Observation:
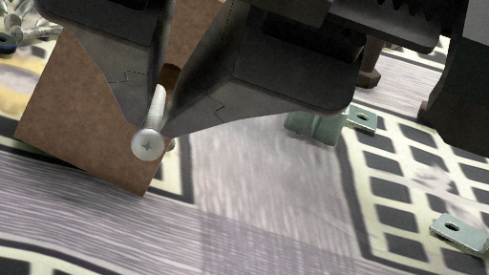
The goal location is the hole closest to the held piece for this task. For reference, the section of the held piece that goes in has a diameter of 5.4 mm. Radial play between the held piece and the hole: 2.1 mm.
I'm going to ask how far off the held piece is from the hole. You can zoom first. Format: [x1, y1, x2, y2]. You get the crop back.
[110, 20, 240, 150]
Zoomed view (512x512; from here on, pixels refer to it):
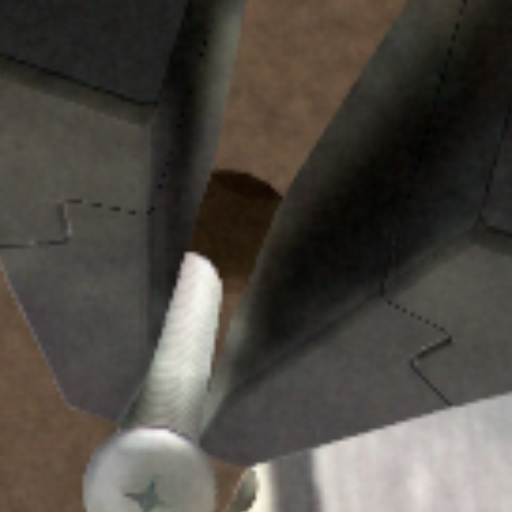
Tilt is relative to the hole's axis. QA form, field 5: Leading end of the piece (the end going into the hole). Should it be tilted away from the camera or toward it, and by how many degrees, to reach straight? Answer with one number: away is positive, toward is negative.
-5°
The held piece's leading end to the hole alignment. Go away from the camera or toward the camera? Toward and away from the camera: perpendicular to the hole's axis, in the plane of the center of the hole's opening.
away
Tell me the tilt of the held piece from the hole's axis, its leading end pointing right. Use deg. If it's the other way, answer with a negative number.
-3
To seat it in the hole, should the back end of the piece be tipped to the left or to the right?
left
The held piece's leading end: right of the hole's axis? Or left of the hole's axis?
left
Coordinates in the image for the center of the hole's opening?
(229, 231)
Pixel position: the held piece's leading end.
(184, 285)
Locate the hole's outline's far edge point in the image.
(210, 290)
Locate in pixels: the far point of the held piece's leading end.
(172, 320)
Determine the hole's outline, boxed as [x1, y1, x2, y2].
[165, 170, 294, 292]
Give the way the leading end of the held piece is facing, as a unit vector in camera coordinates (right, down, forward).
[0.00, -0.31, 0.95]
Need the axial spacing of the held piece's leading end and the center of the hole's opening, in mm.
15.1 mm
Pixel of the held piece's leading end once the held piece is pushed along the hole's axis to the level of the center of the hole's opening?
(209, 212)
